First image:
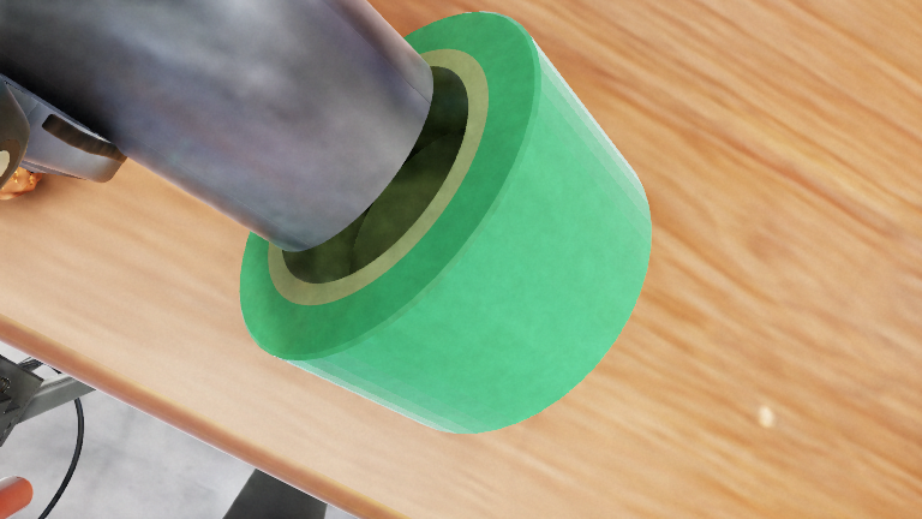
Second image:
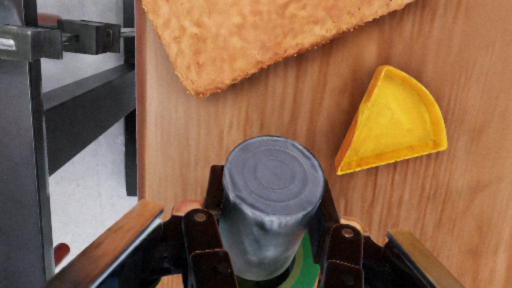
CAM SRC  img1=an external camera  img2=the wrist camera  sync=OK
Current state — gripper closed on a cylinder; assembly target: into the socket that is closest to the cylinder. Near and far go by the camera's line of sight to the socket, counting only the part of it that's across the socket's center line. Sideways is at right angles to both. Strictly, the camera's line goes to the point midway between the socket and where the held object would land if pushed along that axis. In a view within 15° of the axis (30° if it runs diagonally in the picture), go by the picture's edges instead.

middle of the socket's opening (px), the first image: [366, 169]
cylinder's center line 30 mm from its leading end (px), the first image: [197, 32]
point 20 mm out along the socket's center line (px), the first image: [278, 99]
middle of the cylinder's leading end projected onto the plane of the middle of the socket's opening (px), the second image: [254, 244]
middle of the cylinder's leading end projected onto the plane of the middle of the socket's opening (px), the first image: [362, 163]
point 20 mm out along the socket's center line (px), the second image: [258, 232]
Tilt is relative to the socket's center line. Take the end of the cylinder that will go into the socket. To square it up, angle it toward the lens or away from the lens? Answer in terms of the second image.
Away from the lens
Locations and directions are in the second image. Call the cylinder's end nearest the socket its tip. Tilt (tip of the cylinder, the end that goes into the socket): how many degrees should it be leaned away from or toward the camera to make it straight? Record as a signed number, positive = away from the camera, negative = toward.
1.6°
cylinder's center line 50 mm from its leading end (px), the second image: [270, 188]
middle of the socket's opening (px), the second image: [252, 249]
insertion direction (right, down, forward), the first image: [0.61, 0.47, 0.63]
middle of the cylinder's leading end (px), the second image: [255, 241]
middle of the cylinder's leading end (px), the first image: [345, 149]
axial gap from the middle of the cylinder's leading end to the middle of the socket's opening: 4 mm
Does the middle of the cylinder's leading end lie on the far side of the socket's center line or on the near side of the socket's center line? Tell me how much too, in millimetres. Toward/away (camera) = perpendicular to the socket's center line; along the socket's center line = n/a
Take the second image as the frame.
far side, 3 mm
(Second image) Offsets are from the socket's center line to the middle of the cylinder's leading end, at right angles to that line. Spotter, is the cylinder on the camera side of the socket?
No
